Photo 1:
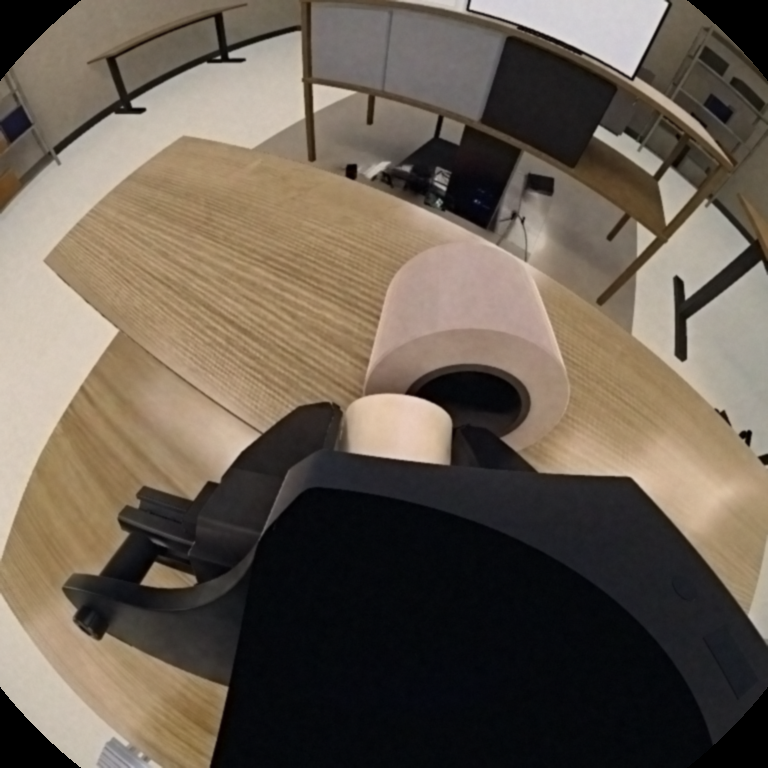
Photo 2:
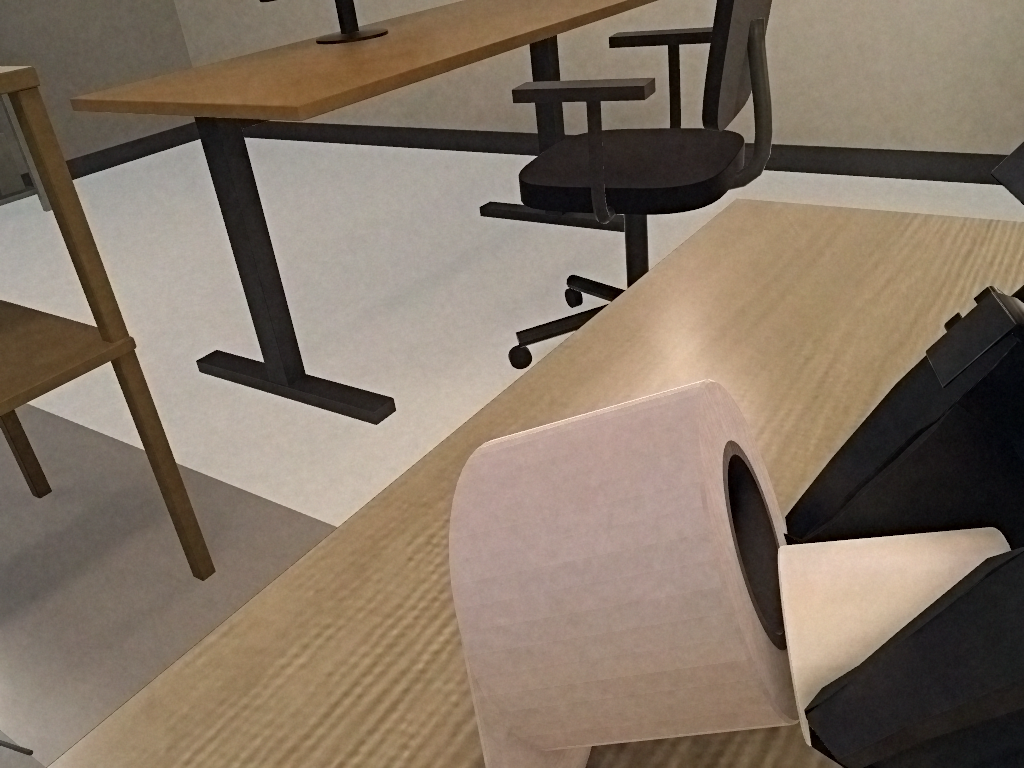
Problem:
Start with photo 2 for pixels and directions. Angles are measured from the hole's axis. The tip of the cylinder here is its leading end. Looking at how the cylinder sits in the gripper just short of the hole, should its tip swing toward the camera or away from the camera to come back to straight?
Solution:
Its tip should swing 7° away from the camera.
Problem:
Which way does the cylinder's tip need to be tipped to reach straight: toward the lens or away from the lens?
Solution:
Away from the lens, by 7°.
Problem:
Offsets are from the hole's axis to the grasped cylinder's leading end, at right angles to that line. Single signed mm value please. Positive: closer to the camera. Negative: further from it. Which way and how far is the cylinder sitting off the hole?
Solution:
8.9
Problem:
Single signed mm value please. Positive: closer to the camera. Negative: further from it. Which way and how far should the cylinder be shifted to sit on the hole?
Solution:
-8.9
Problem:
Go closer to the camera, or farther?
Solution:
Farther.
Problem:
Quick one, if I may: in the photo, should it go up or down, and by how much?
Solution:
Up, 16.1 mm
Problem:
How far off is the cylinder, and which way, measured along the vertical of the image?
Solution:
16.1 mm toward the bottom
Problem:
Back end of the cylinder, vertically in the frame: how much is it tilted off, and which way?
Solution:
6°, down
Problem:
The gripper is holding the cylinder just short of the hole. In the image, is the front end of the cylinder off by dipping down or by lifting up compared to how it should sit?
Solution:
up
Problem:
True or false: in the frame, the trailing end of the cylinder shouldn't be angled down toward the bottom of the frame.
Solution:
True
